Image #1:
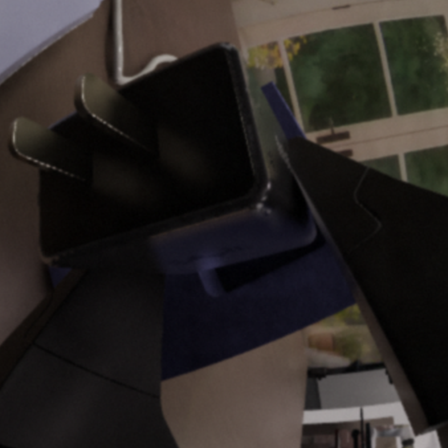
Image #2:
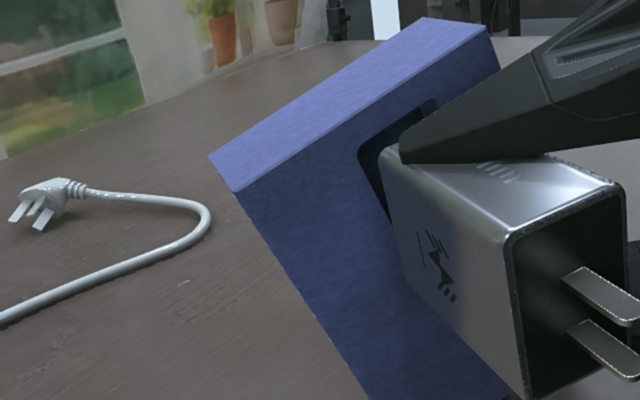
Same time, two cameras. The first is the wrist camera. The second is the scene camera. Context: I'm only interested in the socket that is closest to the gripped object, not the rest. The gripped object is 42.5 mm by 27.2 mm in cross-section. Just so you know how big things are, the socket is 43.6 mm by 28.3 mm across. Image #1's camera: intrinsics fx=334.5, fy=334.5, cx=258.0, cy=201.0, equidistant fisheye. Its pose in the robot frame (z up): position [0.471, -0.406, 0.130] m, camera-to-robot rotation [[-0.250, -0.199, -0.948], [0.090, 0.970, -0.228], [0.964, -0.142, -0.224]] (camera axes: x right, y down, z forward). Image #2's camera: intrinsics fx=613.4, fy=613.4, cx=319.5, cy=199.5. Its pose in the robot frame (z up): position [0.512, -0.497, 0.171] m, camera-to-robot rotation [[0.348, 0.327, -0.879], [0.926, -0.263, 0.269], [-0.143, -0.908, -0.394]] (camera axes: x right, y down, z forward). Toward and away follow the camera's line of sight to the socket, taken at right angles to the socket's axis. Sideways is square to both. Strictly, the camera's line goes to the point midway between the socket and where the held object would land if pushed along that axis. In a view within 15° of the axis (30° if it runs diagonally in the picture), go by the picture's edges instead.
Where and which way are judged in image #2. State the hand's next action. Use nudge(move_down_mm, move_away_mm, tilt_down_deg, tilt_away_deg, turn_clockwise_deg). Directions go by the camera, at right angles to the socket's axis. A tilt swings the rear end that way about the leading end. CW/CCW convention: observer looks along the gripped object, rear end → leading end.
nudge(-3.0, 2.6, -1, 0, -12)
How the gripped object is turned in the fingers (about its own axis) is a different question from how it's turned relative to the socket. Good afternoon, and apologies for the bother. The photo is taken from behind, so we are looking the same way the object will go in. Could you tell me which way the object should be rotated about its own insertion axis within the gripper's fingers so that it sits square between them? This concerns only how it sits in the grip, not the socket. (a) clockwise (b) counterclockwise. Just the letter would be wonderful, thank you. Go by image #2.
b
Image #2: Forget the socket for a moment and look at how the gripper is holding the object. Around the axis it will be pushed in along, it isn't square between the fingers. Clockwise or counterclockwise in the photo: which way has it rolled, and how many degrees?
clockwise, 5 degrees
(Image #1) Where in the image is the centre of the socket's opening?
(250, 233)
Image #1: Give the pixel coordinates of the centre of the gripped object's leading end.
(235, 214)
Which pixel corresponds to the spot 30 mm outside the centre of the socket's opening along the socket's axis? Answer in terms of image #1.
(215, 219)
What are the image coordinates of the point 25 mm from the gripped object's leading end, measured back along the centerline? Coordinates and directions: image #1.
(197, 195)
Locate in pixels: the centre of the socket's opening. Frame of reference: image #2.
(425, 184)
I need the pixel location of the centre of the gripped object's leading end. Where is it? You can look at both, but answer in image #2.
(436, 204)
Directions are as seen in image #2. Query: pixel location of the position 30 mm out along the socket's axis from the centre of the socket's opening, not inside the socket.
(487, 222)
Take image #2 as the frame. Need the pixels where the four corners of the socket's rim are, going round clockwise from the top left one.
(352, 150), (437, 93), (489, 214), (414, 267)
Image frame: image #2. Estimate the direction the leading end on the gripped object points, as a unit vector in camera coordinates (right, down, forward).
[-0.34, -0.35, 0.87]
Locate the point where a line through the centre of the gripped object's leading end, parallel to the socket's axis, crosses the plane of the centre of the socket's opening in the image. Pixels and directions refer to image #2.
(413, 189)
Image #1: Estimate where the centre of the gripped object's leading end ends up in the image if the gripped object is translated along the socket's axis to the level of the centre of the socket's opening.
(248, 221)
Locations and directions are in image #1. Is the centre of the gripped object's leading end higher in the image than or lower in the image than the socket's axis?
higher
